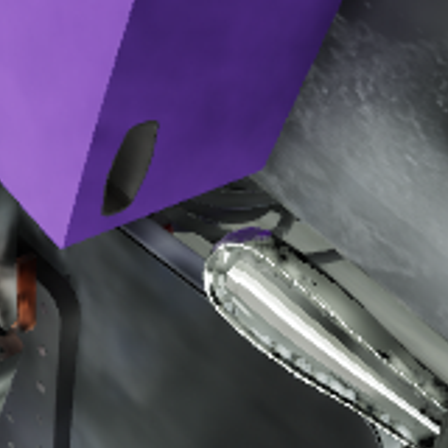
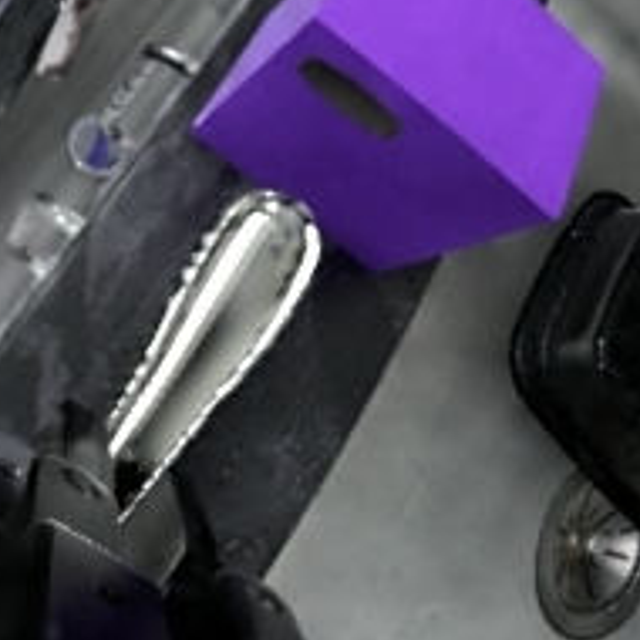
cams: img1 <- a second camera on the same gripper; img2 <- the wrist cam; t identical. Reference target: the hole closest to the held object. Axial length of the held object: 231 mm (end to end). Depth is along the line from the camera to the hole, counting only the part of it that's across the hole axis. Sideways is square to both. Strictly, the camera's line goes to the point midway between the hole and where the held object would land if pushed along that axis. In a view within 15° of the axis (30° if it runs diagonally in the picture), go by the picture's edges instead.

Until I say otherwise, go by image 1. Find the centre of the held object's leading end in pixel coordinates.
[215, 249]
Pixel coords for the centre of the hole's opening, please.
[129, 170]
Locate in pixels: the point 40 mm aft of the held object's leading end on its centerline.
[387, 386]
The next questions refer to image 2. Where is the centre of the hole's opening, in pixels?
[350, 98]
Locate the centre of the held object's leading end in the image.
[292, 201]
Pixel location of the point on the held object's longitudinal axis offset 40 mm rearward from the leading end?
[167, 392]
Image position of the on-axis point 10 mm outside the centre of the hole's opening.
[328, 137]
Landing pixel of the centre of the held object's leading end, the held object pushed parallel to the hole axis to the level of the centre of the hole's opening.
[351, 98]
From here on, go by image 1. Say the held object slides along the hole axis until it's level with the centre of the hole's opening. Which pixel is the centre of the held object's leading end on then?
[128, 169]
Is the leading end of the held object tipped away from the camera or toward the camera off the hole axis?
toward
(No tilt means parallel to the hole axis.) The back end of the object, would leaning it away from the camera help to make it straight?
No
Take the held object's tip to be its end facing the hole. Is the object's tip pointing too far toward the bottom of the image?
Yes
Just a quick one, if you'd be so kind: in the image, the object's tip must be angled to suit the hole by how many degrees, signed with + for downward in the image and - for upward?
-2.6°
